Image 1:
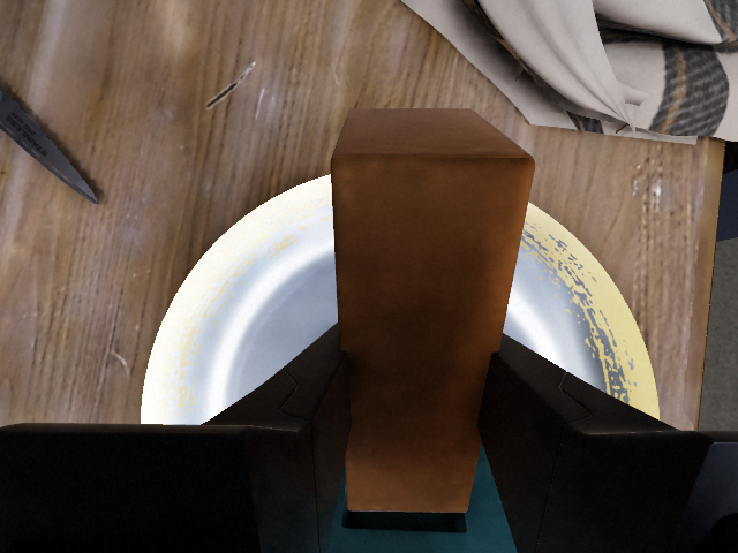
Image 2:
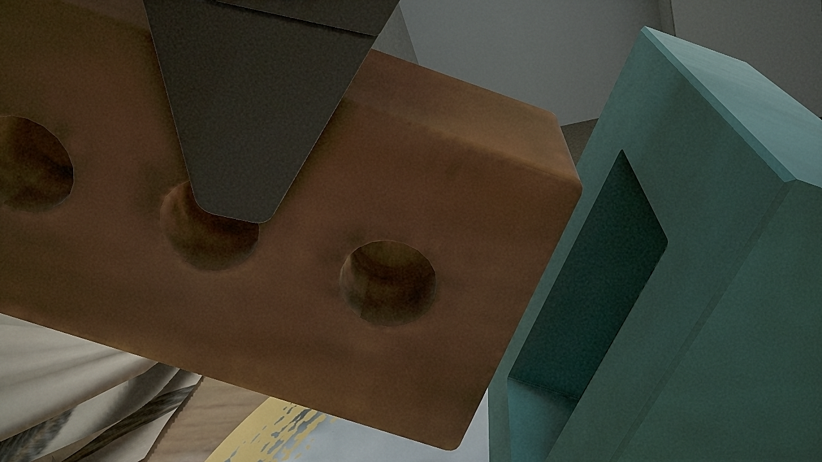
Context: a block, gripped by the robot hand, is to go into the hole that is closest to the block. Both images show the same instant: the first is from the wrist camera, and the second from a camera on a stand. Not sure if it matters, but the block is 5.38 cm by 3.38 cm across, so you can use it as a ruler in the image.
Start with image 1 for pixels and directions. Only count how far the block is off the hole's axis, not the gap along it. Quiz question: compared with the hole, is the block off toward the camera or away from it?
Toward it
